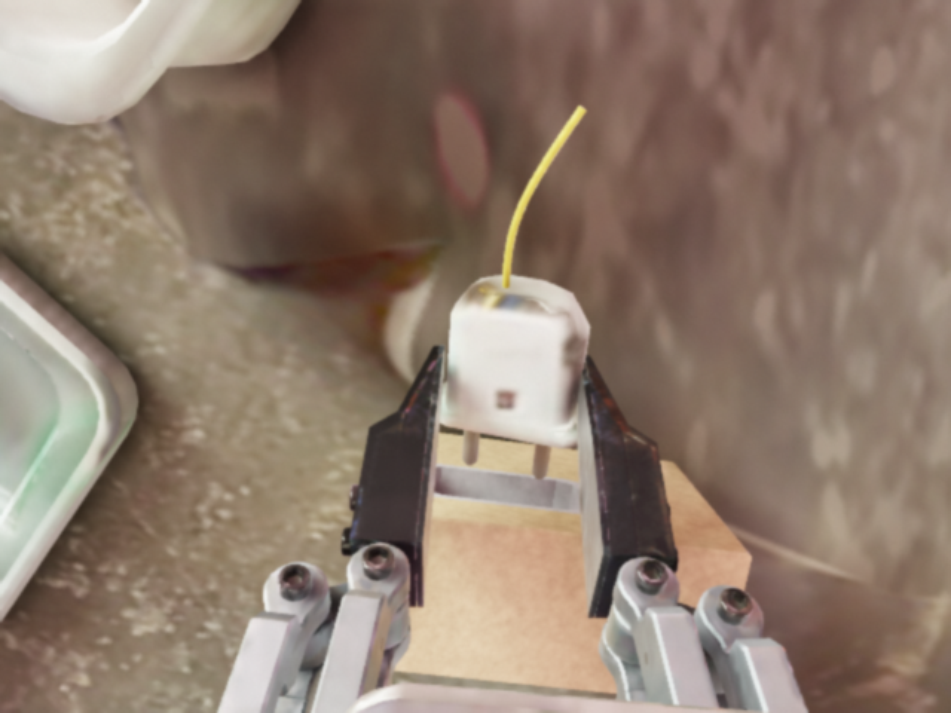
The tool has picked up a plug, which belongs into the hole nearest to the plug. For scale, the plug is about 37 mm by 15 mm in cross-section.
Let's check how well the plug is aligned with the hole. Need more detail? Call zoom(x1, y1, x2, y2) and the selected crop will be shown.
zoom(150, 0, 710, 560)
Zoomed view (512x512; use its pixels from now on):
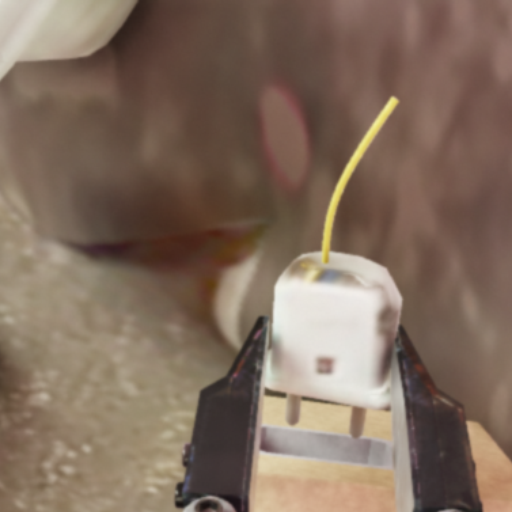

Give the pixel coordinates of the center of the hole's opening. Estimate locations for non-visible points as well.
(322, 445)

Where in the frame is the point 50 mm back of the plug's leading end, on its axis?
(340, 272)

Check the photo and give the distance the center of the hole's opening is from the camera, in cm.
20.8 cm

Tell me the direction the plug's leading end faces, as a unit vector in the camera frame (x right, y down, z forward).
[-0.06, 0.81, 0.58]

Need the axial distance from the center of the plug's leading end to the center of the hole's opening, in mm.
4 mm

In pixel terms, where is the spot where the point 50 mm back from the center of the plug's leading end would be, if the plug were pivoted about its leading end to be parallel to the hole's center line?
(352, 247)

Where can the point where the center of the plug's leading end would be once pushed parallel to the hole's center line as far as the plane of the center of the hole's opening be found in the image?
(321, 445)

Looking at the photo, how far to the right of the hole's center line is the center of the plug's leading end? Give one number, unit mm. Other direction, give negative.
0

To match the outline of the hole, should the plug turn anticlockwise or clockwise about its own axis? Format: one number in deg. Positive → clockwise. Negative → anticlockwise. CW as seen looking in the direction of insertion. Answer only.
-13

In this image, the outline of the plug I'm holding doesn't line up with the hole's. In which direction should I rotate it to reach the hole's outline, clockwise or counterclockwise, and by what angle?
Counterclockwise, 13°.

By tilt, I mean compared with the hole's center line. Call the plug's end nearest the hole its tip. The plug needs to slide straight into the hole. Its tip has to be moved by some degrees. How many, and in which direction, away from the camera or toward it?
24 degrees, toward the camera.

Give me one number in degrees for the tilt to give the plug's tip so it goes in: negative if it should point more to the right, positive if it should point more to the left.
+2°

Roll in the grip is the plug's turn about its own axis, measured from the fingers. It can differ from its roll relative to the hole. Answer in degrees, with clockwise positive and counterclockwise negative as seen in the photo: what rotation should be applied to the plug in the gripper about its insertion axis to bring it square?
-11°

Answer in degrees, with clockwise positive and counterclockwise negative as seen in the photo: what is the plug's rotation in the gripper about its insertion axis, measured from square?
+11°

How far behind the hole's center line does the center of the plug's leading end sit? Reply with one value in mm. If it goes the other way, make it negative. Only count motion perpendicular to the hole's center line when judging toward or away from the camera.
0

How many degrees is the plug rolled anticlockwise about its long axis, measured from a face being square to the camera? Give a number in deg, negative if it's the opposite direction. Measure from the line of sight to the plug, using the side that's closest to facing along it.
-7

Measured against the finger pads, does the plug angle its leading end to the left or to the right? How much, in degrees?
Left, 1 degree
